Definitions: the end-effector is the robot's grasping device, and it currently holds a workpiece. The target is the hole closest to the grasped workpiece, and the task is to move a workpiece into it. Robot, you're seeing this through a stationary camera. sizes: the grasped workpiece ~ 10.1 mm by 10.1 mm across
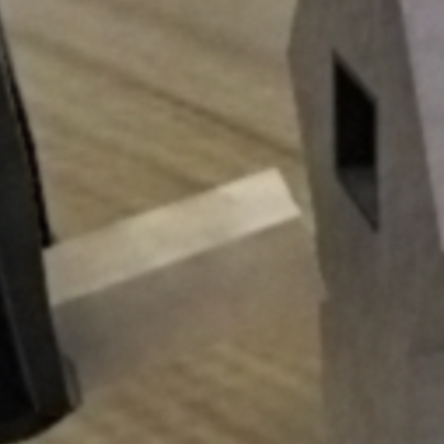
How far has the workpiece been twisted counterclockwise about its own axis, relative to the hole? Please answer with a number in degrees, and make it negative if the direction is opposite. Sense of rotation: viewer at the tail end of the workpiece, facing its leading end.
-1

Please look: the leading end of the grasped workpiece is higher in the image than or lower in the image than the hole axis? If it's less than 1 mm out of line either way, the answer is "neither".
Lower

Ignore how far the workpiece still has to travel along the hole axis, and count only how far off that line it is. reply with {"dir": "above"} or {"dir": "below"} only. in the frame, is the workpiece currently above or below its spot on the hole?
{"dir": "below"}

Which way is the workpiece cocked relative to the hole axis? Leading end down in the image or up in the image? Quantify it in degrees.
Up, 11°

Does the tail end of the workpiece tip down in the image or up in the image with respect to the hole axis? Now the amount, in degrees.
Down, 11°

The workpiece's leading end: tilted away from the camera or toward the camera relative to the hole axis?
Toward

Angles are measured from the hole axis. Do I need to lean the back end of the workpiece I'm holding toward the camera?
Yes.

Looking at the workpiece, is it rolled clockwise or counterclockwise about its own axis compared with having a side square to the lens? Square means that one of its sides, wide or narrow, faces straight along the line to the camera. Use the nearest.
Clockwise

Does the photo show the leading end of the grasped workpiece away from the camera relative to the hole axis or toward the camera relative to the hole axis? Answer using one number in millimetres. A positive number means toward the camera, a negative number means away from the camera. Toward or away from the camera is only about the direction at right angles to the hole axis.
-6

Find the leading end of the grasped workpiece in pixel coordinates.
(302, 232)

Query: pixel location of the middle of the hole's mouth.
(355, 140)

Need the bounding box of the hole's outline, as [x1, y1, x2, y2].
[335, 59, 375, 223]

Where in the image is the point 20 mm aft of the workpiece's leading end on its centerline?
(91, 310)

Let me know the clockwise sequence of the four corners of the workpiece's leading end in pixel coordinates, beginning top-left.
(275, 165), (301, 212), (330, 301), (303, 250)

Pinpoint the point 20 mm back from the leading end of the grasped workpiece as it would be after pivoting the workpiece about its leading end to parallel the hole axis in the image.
(81, 269)
